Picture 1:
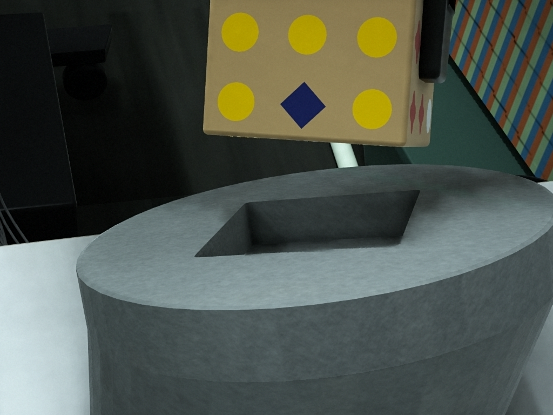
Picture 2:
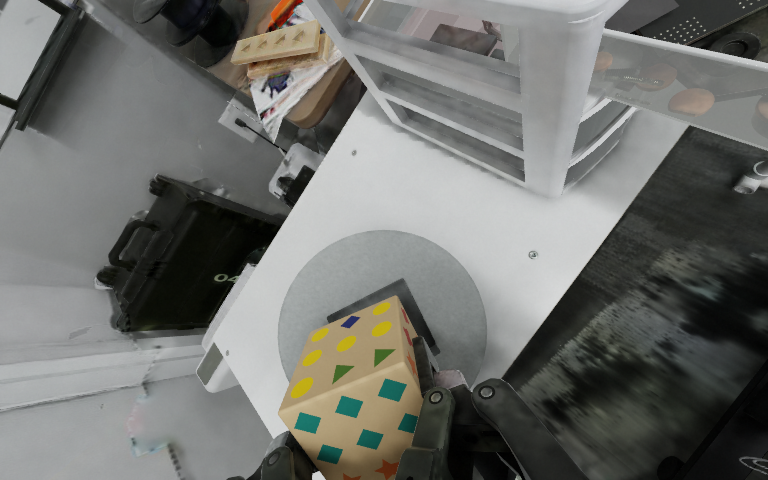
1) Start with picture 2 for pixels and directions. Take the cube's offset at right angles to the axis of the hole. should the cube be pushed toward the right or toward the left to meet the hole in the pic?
toward the right

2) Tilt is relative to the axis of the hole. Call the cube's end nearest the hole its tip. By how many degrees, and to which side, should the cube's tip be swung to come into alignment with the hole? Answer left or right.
3 degrees, left

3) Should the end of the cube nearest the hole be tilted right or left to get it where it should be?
left

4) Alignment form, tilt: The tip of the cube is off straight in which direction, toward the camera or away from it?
The tip is off straight by 15° toward the camera.

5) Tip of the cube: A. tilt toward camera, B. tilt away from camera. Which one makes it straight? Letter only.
B
